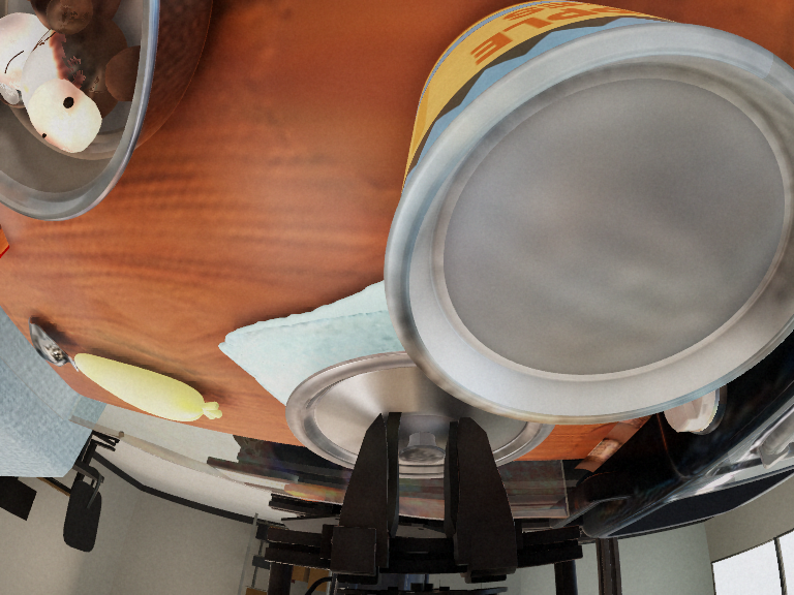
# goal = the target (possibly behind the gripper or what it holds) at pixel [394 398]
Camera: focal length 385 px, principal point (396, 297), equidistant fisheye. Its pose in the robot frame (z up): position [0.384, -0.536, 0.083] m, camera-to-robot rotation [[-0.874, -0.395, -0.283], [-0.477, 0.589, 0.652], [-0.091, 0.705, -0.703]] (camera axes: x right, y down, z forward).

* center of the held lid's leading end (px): (422, 426)
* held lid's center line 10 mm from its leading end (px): (422, 450)
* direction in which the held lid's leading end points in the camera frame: [0.03, -0.70, 0.72]
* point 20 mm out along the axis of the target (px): (389, 443)
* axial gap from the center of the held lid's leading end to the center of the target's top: 1.28 cm
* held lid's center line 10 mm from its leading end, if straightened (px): (420, 450)
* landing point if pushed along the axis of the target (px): (424, 397)
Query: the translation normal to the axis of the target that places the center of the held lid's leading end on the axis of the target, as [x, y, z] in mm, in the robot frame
[9.1, 7.6, 0.0]
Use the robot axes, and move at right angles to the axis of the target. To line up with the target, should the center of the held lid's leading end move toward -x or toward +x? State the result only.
+x
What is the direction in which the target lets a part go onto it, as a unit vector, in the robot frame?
[0.00, 0.00, -1.00]
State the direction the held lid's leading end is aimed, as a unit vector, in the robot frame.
[0.04, 0.04, -1.00]
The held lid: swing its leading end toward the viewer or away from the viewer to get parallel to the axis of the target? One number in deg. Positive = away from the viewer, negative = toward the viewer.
-1
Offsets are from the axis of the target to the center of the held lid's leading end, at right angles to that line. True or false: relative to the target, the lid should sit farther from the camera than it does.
True
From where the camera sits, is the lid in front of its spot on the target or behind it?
in front
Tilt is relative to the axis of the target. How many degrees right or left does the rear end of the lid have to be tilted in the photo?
3° left.
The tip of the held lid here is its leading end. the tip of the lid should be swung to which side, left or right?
right
